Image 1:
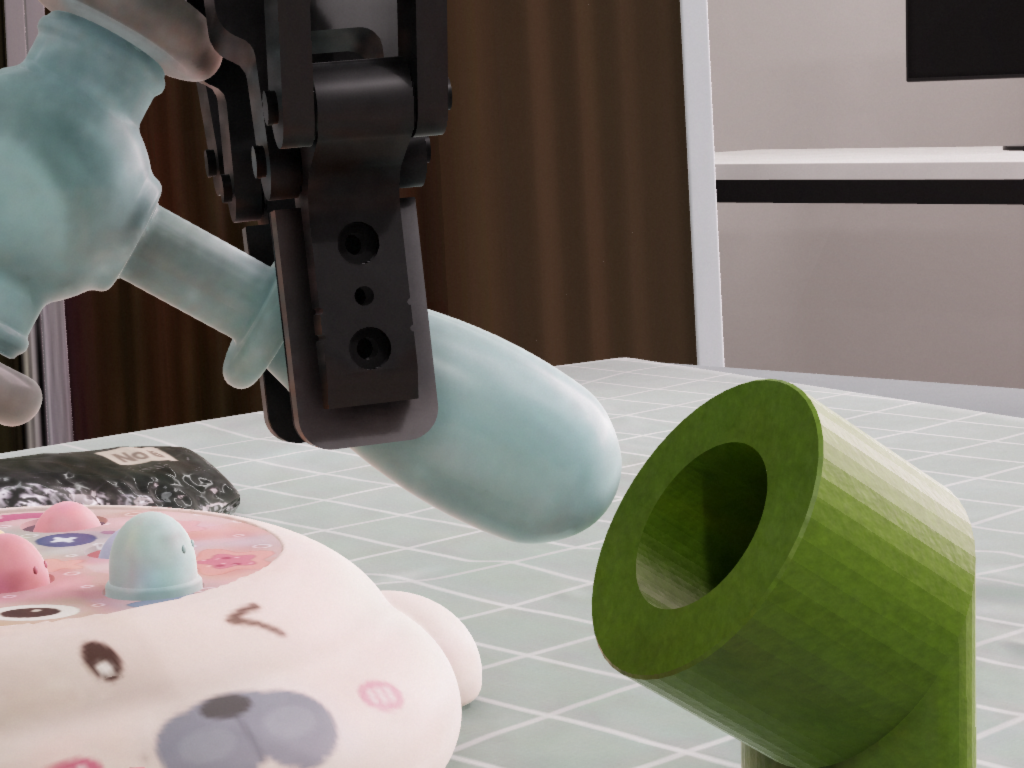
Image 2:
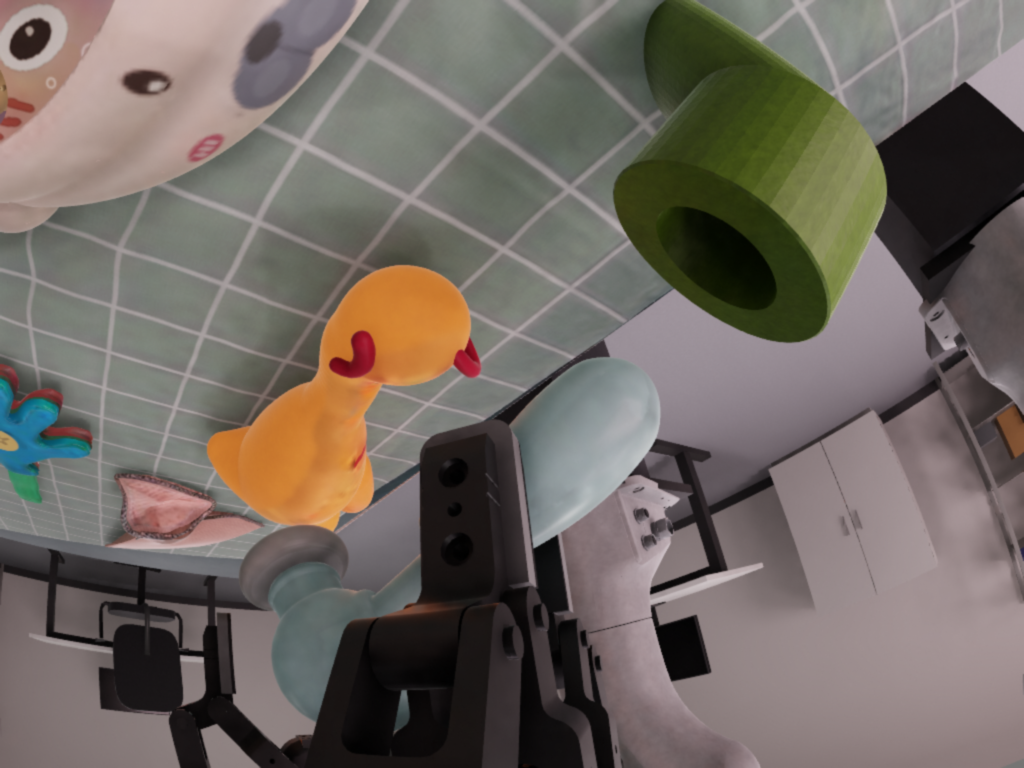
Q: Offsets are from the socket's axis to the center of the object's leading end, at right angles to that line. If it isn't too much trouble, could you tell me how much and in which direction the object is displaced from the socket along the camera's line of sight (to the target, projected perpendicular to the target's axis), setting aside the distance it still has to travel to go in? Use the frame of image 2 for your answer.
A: 20 mm away from the camera
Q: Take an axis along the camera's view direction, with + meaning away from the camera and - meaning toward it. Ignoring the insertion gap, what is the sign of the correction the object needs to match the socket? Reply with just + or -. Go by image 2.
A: -
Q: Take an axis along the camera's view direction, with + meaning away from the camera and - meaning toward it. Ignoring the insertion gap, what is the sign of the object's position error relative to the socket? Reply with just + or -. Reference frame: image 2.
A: +
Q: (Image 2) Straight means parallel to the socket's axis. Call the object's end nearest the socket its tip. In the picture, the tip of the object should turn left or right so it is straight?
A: left
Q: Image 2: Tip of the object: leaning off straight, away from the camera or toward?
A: Away
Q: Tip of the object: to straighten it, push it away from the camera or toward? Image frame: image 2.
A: Toward
